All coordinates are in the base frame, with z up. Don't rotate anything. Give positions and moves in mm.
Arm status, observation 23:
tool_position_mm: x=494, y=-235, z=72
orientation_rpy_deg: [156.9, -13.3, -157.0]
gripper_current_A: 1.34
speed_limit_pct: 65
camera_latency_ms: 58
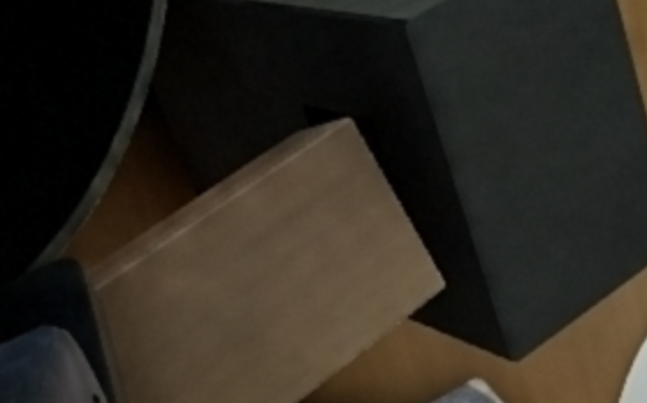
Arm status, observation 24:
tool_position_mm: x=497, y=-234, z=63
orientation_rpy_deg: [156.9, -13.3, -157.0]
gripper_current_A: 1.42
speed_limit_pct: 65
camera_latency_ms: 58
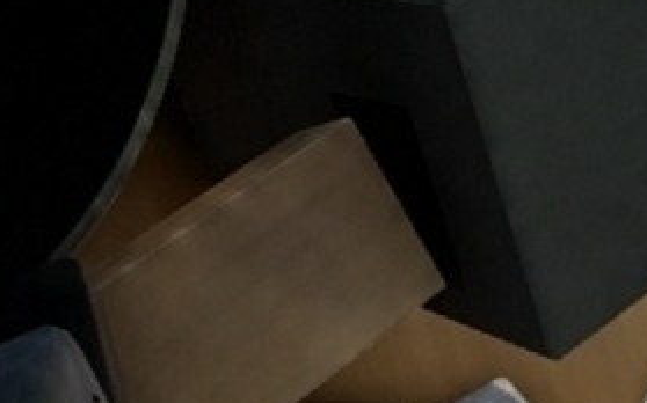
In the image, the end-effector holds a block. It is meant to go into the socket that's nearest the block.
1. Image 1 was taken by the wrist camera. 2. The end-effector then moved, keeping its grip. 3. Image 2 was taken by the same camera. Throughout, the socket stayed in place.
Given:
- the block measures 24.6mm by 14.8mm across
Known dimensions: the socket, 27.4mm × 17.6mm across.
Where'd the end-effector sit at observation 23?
x=494, y=-235, z=72

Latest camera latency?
58 ms

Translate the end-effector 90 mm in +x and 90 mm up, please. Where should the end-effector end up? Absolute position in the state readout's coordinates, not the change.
x=587, y=-234, z=153
